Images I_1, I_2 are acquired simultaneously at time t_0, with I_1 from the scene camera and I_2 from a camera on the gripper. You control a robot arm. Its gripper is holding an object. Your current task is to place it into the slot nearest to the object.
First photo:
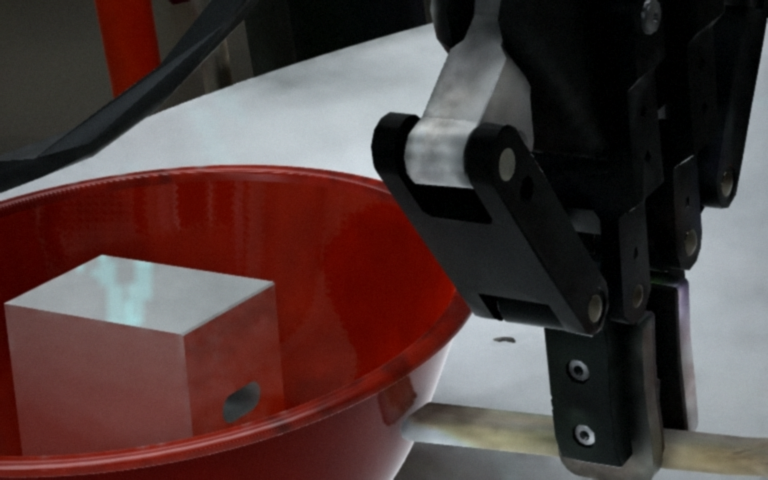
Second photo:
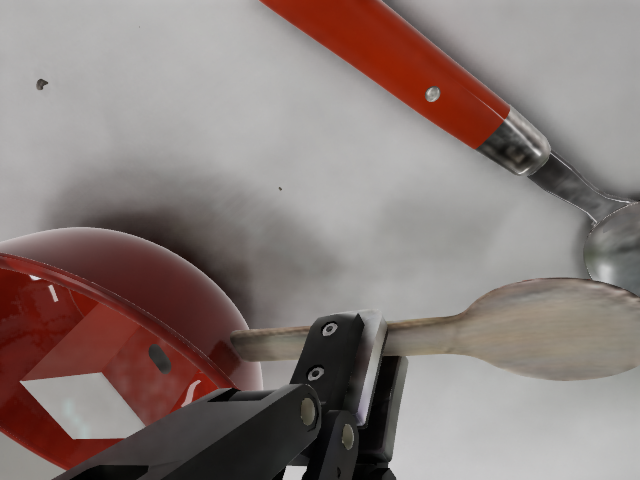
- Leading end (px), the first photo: [414, 420]
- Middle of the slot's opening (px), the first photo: [241, 402]
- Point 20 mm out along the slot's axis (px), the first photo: [314, 416]
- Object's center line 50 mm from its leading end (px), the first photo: [618, 441]
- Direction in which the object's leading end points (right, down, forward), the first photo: [-0.84, -0.04, 0.54]
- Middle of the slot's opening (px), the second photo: [160, 359]
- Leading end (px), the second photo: [238, 346]
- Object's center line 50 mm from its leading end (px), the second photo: [357, 341]
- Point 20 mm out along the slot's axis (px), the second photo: [196, 354]
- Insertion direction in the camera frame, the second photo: [-0.86, 0.20, 0.48]
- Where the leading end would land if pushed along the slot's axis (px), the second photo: [153, 357]
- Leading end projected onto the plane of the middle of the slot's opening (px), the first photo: [248, 389]

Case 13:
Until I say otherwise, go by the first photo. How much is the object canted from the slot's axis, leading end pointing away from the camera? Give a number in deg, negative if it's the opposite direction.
2

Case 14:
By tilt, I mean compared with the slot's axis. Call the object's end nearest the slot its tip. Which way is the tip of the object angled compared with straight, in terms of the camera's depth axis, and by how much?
Away from the camera, 2°

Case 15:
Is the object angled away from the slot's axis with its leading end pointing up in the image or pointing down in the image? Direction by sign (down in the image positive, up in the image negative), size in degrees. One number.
4

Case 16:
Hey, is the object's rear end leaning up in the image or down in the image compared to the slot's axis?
Up

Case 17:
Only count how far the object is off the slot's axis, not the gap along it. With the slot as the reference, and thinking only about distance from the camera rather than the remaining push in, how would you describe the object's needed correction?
Closer to the camera

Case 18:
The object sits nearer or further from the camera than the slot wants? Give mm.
Further, 2 mm.
